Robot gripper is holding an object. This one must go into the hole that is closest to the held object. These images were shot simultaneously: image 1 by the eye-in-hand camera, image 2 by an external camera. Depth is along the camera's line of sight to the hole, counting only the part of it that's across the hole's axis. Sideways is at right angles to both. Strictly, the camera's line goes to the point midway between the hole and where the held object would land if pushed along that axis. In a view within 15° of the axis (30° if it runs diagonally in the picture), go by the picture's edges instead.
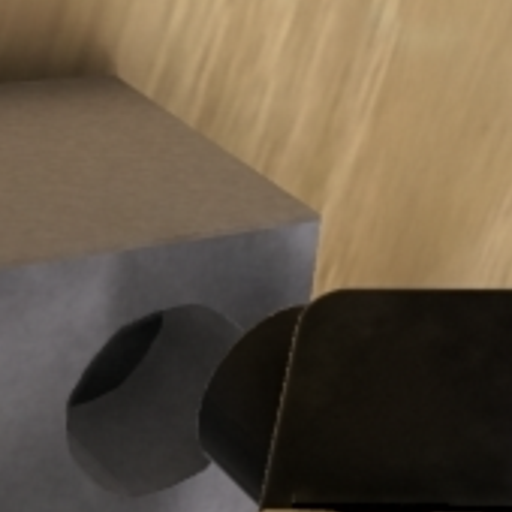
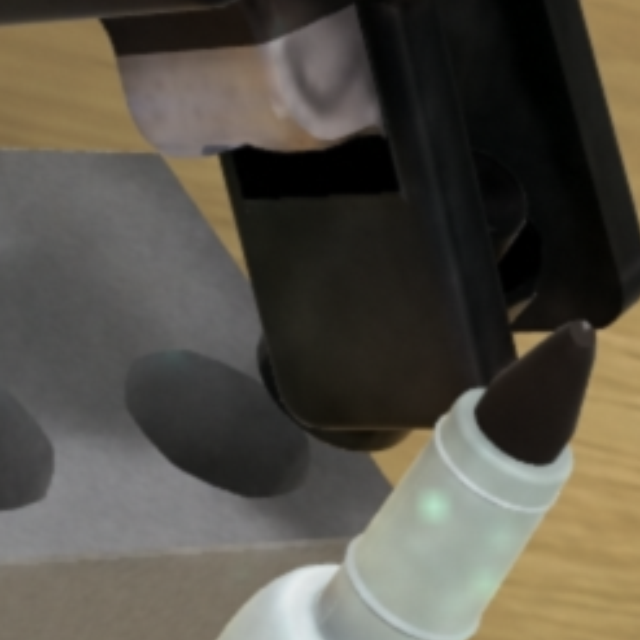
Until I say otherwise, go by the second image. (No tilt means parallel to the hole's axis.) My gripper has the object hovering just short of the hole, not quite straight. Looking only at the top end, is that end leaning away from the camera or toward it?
Toward the camera.
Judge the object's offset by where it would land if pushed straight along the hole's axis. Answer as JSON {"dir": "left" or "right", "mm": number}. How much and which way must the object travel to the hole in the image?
{"dir": "left", "mm": 7.0}
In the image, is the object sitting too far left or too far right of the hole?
Right
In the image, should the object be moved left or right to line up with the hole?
Left
